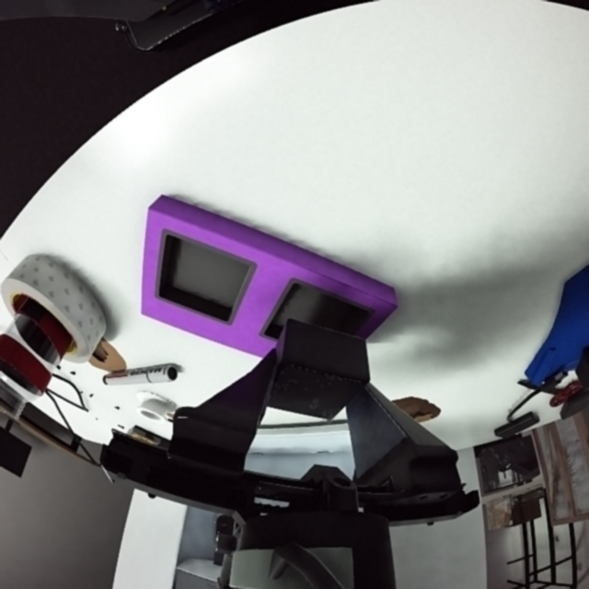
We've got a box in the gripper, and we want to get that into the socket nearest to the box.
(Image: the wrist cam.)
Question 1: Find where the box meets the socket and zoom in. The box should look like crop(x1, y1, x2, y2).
crop(200, 240, 390, 430)
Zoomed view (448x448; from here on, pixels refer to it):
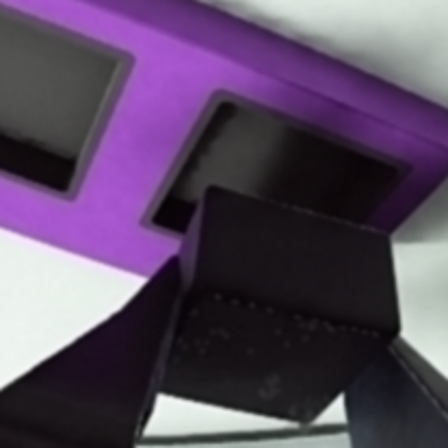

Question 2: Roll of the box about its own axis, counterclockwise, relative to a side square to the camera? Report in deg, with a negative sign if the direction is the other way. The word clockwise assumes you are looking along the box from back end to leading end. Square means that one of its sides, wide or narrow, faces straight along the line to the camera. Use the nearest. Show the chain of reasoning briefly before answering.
Across its leading end, its midline runs from [179, 244] to [349, 288]
Square to the camera, that would run from [176, 264] to [358, 270]
So it's rolled about 19° clockwise
Answer: -19

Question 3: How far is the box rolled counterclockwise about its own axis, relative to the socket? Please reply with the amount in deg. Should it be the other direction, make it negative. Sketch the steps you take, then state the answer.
Across its leading end, its midline runs from [179, 244] to [349, 288]
Matched to the socket, that would run from [182, 239] to [345, 293]
So it's rolled about 6° counterclockwise
Answer: 6

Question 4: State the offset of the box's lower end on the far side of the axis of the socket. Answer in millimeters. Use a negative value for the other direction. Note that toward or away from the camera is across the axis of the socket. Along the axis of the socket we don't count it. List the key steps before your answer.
Leading end at [267, 268], socket at [268, 198]
Gap along the axis ≈ 17.0 mm
Pushed straight in, it lands at [269, 218]
Its miss has a component of 19.4 px farther from the camera
Scale that way ≈ 2.38 px/mm
Offset = 19.4 / 2.38 = 8.2 mm
Answer: 8.2

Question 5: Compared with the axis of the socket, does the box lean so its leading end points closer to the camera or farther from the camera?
farther

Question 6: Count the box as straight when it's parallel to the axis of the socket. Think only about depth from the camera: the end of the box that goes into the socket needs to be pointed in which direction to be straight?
Toward the camera

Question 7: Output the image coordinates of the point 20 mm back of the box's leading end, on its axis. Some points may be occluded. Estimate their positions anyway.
[264, 331]

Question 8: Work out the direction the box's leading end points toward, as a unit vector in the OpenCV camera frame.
[0.08, -0.64, 0.77]

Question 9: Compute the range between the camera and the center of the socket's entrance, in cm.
18.4 cm

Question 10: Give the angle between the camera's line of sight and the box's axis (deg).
51

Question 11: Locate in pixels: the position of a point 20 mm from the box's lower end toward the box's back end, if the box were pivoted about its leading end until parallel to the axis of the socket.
[263, 334]
